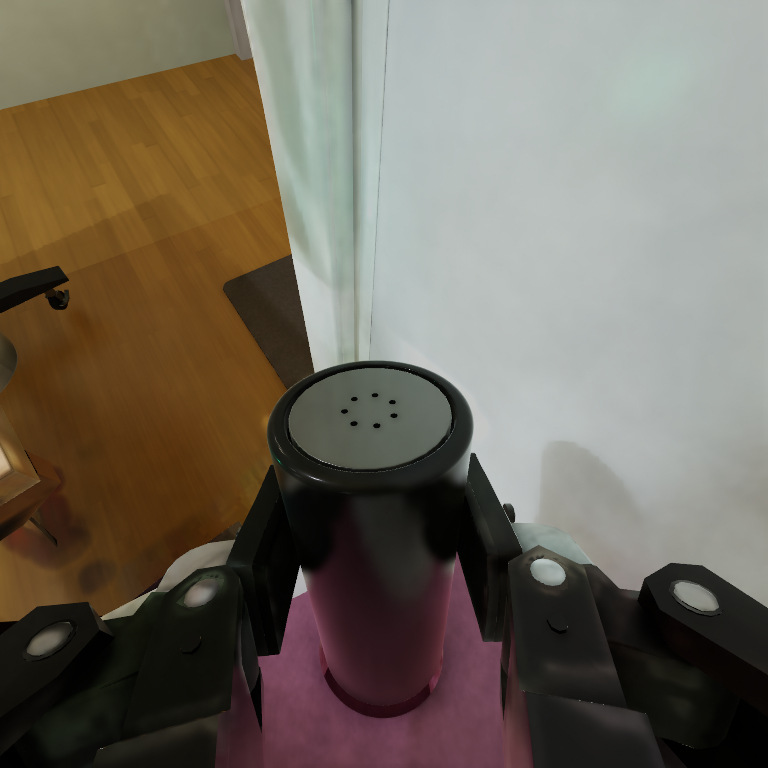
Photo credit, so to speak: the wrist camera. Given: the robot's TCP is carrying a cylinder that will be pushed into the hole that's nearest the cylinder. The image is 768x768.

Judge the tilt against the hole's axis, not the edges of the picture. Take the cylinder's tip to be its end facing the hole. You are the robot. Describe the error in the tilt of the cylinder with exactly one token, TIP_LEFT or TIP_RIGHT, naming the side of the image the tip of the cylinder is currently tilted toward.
TIP_RIGHT
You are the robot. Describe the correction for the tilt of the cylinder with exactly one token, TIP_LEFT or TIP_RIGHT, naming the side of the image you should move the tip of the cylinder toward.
TIP_LEFT
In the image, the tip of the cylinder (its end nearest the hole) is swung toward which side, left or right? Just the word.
right
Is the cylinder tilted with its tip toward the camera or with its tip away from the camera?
It's tilted 4.6° with its tip away from the camera.
